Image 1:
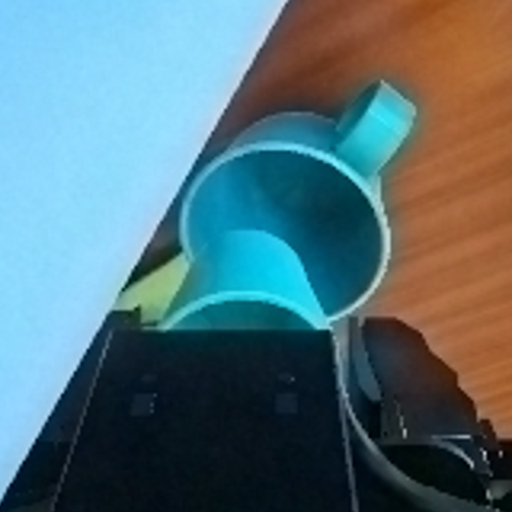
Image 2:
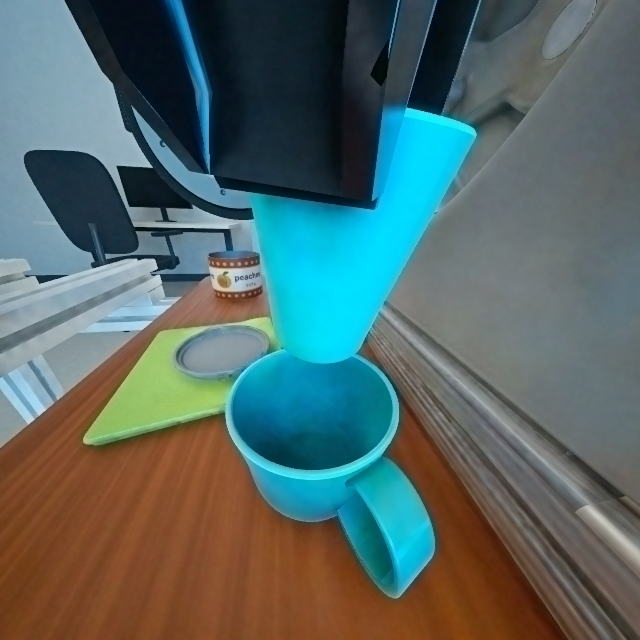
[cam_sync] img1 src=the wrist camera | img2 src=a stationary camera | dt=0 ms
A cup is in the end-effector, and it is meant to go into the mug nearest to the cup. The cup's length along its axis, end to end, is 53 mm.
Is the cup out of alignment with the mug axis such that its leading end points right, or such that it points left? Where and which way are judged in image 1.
Left
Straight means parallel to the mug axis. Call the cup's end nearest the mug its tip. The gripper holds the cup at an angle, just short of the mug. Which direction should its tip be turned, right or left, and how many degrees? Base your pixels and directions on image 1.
Right, 7 degrees
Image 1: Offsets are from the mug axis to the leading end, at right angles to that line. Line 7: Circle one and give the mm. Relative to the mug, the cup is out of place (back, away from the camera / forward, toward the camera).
Back, away from the camera, 2.5 mm
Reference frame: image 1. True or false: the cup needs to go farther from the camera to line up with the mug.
False
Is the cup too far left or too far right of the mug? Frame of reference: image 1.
left
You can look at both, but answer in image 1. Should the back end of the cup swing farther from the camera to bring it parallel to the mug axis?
Yes
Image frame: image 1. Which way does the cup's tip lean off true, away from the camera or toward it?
Away
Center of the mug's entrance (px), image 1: (282, 241)
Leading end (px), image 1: (246, 283)
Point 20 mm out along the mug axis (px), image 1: (269, 281)
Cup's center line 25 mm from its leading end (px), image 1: (245, 326)
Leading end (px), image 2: (318, 330)
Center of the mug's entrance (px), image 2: (313, 388)
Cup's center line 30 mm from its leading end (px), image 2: (333, 242)
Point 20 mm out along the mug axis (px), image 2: (314, 339)
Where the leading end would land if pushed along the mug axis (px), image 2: (317, 377)
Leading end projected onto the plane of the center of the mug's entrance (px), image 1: (261, 242)
